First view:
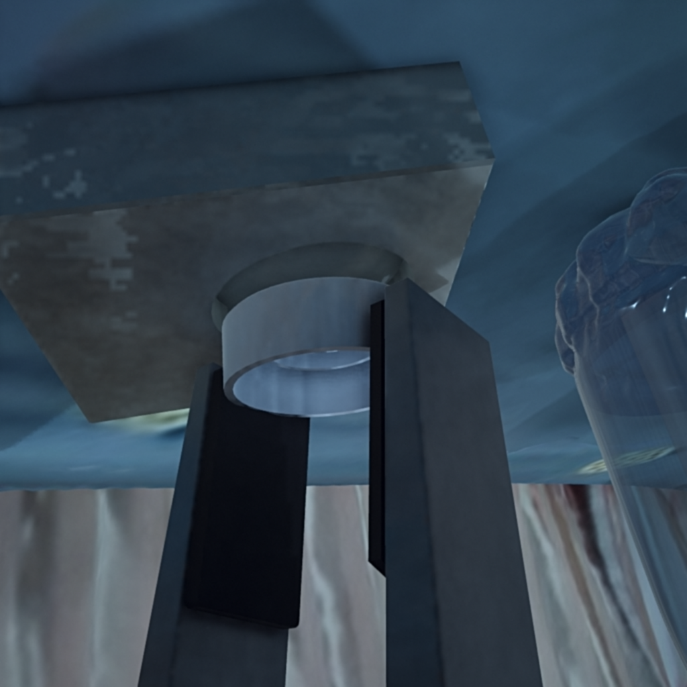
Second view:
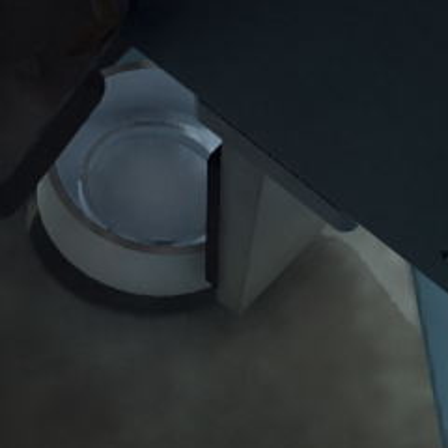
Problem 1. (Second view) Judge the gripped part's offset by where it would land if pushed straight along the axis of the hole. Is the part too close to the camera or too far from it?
Too far
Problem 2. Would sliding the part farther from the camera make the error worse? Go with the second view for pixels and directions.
Yes
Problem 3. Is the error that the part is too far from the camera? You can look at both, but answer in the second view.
Yes
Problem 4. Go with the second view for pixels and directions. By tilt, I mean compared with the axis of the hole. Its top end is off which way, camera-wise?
Toward the camera.
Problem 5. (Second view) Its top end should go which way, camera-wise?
Away from the camera.
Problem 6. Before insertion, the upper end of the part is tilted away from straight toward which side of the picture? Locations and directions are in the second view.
Right
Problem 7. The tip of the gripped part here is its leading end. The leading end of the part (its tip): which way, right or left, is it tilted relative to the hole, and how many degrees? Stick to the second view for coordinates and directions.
Left, 5.6°
